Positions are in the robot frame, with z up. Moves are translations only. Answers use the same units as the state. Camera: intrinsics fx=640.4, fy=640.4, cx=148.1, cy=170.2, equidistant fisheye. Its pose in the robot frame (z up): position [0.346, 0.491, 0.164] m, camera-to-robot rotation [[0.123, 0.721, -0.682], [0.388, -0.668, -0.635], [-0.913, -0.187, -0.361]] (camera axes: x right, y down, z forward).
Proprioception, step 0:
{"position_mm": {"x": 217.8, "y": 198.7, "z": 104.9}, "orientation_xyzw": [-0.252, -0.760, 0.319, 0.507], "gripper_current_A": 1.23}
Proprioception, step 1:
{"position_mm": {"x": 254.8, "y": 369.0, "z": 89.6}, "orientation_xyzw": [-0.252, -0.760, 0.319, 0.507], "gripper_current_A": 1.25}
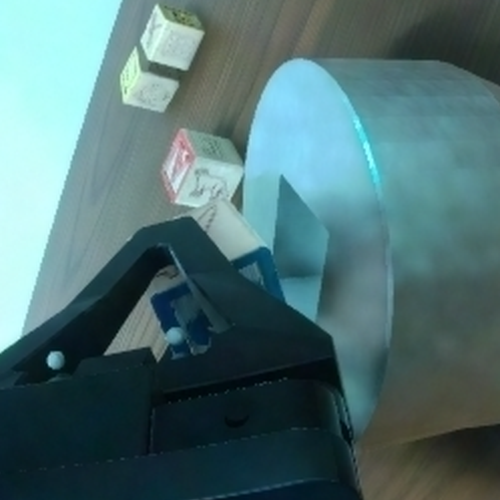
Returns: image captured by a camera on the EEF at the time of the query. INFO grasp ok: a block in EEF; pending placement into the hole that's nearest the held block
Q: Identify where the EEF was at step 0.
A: {"x": 217.8, "y": 198.7, "z": 104.9}
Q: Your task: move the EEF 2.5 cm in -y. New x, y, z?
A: {"x": 254.8, "y": 344.0, "z": 89.6}
